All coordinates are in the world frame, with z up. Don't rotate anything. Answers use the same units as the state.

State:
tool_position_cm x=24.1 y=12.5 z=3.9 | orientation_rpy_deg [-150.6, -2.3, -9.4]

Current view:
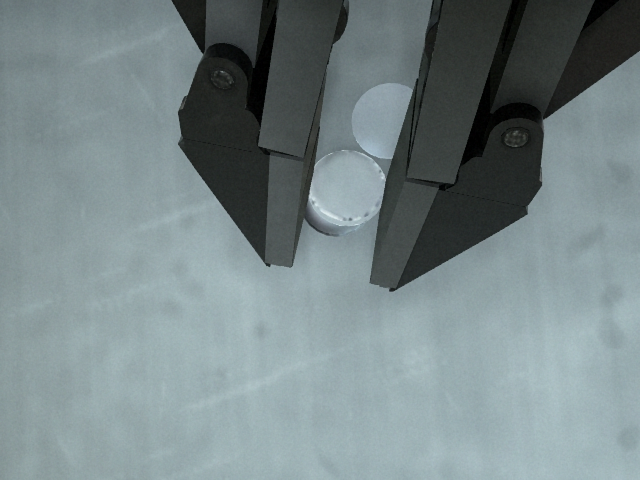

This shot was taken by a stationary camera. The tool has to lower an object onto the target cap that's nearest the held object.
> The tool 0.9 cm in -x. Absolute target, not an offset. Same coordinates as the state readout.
x=23.2 y=12.5 z=3.9
